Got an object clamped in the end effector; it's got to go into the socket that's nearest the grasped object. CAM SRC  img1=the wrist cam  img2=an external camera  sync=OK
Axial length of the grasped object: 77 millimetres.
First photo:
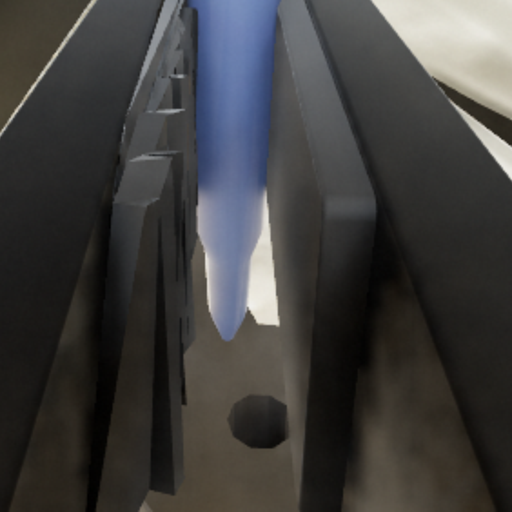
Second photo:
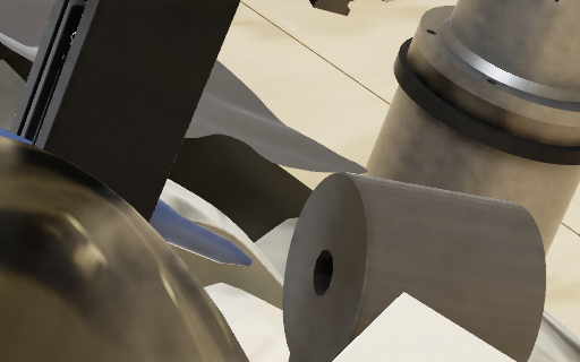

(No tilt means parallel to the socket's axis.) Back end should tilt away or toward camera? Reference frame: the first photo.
away

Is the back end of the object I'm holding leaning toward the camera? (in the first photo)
Yes.

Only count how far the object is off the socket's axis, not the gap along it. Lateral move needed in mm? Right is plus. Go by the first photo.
5.8 mm

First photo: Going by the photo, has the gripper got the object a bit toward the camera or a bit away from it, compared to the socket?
A bit toward the camera, 3.2 mm.

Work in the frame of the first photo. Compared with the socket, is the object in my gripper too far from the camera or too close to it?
It's too close to the camera.

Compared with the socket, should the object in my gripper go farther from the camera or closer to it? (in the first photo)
It should go farther from the camera.
